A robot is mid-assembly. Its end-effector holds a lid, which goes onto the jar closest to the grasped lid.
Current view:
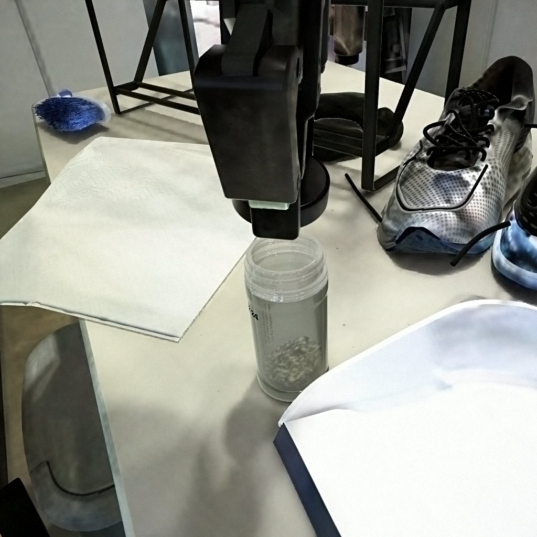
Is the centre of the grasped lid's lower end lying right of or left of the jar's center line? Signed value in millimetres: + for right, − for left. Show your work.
Bottom at [279, 196], jar at [284, 250]
Gap along the axis ≈ 31.7 mm
Pushed straight on, it lands at [283, 247]
Its miss has a component of 0.7 px left
Scale that way ≈ 1.81 px/mm
Offset = 0.7 / 1.81 = 0.4 mm
=> -0.4
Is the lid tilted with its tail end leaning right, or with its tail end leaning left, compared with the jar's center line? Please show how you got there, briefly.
Bottom at [279, 196]
10 mm back along its center line: [280, 181]
If it were straight, that would be at [278, 178]
The difference has a component of 1.8 px right
At about 1.99 px/mm, that's 1.8 / 1.99 = 0.9 mm
Its tail end leans asin(0.9 / 10) = 5° that way, so its bottom points left
=> Right
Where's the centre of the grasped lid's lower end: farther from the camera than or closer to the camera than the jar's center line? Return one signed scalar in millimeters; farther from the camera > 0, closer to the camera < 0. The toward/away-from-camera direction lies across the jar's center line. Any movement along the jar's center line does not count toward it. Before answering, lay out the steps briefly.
Bottom at [279, 196], jar at [284, 250]
Gap along the axis ≈ 31.7 mm
Pushed straight on, it lands at [283, 247]
Its miss has a component of 3.7 px farther from the camera
Scale that way ≈ 1.0 px/mm
Offset = 3.7 / 1.0 = 3.7 mm
=> 3.7
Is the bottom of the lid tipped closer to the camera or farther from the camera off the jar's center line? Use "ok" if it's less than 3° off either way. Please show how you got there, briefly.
If it were straight, the lid would be seen about 63° from end-on
It's seen about 48° from end-on
Its tail end leans 63 - 48 = 15° closer to the camera, so its bottom points farther from the camera
=> Farther
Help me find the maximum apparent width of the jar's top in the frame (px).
78 px
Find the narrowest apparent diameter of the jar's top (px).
43 px
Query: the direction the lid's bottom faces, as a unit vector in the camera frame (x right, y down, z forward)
[-0.02, 0.64, 0.77]
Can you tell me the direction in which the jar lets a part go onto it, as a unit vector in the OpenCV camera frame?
[0.08, 0.81, 0.58]
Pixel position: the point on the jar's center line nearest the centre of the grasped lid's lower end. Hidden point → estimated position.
[280, 199]
